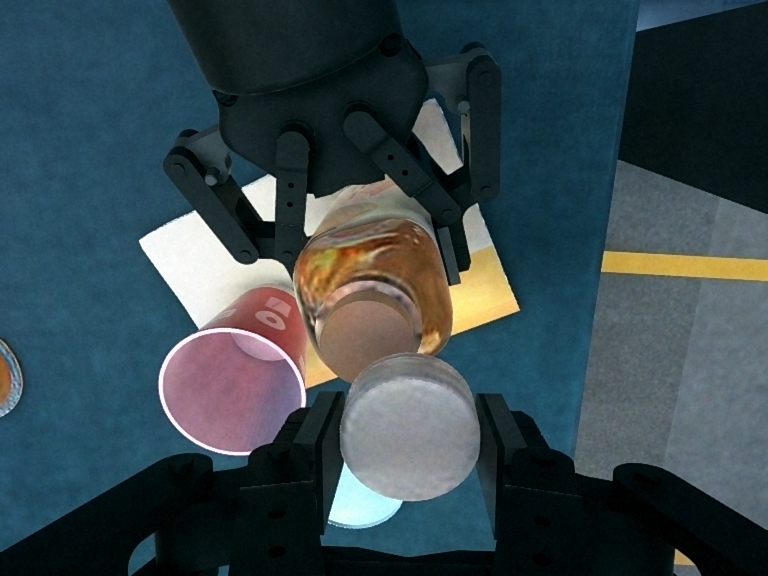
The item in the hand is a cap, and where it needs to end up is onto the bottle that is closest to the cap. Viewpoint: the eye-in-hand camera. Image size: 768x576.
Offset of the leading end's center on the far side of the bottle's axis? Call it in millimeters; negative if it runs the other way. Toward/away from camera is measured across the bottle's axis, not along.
8.2
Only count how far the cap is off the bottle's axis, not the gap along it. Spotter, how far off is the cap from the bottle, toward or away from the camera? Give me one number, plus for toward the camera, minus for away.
-8.2 mm
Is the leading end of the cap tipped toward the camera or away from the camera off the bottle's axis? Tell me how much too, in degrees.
away, 4°
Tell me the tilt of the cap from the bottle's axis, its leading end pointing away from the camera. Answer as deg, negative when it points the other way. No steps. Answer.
4
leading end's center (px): [409, 411]
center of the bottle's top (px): [366, 345]
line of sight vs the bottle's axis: 27°
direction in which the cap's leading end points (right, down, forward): [0.05, -0.29, 0.96]
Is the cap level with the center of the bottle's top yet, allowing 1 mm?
no
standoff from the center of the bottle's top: 24.5 mm
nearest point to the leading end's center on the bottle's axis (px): [360, 383]
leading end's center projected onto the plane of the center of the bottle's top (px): [410, 370]
